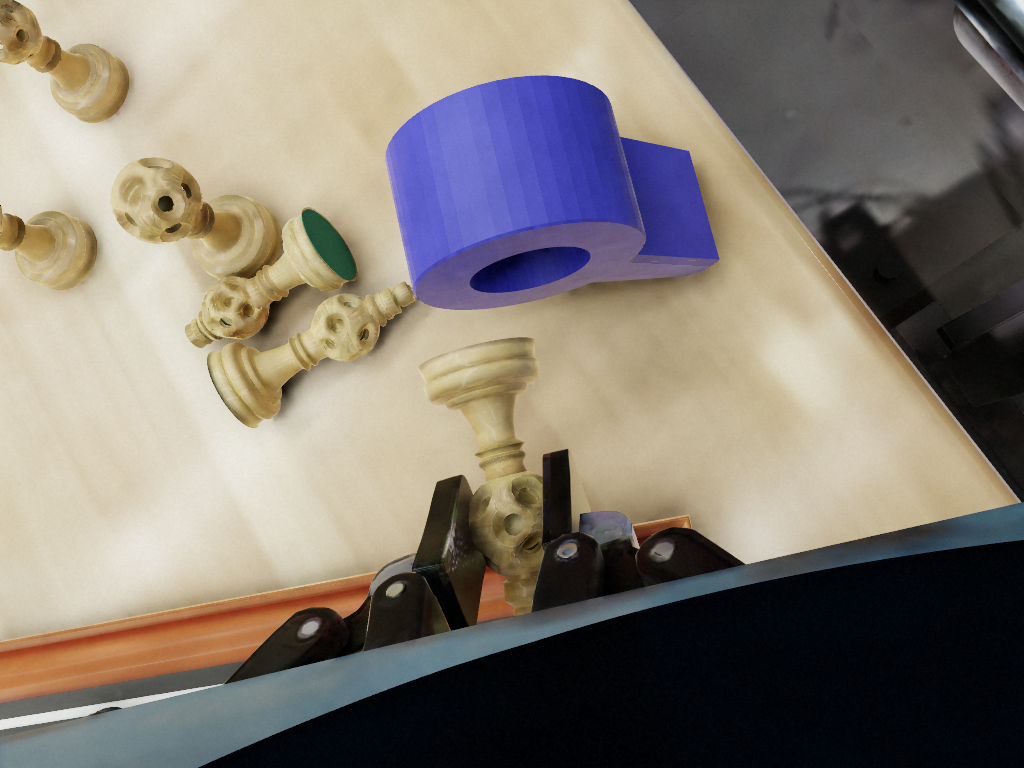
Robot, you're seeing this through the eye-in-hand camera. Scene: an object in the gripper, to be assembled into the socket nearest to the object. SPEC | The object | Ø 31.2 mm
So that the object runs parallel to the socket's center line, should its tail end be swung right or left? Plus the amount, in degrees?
1° left
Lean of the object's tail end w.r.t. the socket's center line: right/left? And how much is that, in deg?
1° right
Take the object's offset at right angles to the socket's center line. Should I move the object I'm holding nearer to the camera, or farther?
I should move it nearer.
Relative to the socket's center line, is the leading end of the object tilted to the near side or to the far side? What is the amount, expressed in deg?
2° to the near side
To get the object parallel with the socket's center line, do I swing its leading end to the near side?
No
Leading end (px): (476, 355)
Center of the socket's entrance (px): (530, 271)
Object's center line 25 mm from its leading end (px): (499, 449)
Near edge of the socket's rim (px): (528, 251)
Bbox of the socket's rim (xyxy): [469, 246, 590, 292]
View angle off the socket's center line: 73°
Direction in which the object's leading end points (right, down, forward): [-0.24, -0.96, 0.13]
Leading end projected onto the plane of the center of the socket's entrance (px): (461, 289)
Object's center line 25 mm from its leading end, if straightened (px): (497, 450)
